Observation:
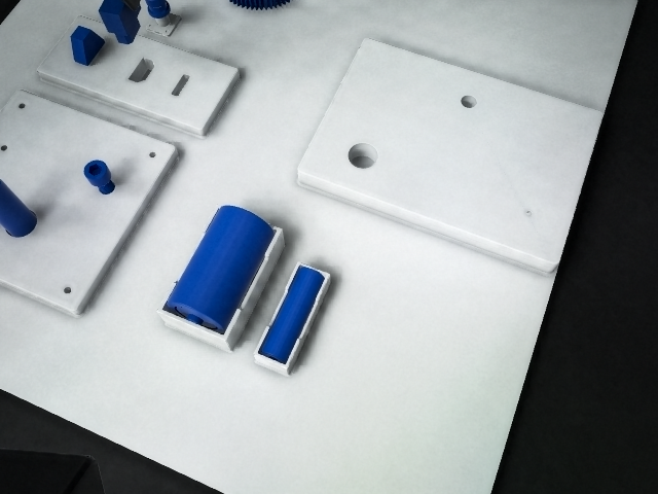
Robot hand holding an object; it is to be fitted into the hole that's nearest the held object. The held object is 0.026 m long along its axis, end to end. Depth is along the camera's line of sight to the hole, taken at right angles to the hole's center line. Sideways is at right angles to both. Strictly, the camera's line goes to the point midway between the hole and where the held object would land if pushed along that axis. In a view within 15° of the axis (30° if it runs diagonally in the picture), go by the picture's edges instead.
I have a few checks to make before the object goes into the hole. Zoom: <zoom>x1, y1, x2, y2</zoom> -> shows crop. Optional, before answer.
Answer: <zoom>70, 0, 190, 120</zoom>
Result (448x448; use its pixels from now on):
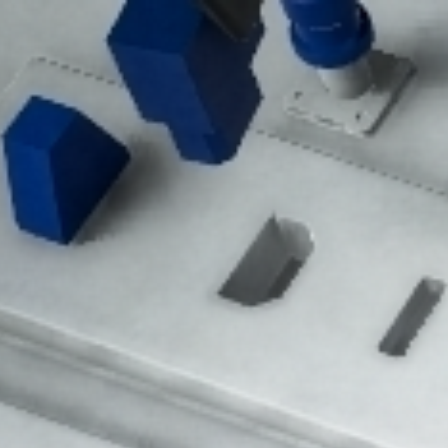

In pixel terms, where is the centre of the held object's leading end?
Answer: (224, 122)

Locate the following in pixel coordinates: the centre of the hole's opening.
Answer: (271, 262)

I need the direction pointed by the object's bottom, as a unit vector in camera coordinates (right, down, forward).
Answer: [0.01, 0.40, 0.91]

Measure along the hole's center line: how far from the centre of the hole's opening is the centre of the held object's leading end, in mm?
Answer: 29.7 mm

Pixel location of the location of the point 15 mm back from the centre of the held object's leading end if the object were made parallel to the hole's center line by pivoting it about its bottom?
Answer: (195, 50)

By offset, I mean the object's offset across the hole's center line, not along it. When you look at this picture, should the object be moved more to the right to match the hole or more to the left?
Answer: left

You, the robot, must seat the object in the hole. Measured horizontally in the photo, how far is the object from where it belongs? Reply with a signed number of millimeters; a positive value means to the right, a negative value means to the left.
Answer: +1.6 mm

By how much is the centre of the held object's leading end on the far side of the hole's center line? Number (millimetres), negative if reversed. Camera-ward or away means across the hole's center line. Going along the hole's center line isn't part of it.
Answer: 1.8

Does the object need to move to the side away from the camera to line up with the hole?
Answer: No
